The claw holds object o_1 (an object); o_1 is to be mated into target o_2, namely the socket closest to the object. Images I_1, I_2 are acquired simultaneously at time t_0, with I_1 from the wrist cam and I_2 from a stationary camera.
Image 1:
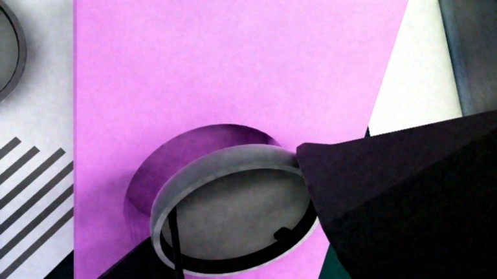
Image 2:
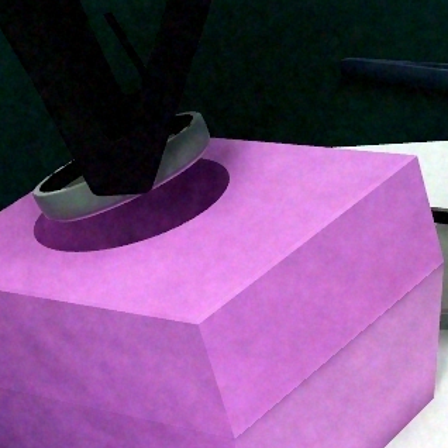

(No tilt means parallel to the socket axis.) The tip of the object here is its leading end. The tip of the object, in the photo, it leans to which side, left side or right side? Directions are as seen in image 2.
right

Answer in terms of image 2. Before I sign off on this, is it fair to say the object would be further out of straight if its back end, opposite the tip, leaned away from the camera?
Yes

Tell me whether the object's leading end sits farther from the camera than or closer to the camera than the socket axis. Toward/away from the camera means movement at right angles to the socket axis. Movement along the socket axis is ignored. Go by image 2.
Closer

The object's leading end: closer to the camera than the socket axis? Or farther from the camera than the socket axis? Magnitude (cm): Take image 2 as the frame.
0.65 cm closer
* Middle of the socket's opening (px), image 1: (215, 204)
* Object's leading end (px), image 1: (234, 202)
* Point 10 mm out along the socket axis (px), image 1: (224, 224)
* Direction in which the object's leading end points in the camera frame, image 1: [-0.26, -0.64, 0.72]
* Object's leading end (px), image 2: (131, 183)
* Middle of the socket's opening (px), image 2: (131, 202)
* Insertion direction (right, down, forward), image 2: [0.23, 0.87, 0.43]
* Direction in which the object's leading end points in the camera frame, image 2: [0.40, 0.87, 0.27]
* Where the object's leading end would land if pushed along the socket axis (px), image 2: (140, 209)
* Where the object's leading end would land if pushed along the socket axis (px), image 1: (227, 187)
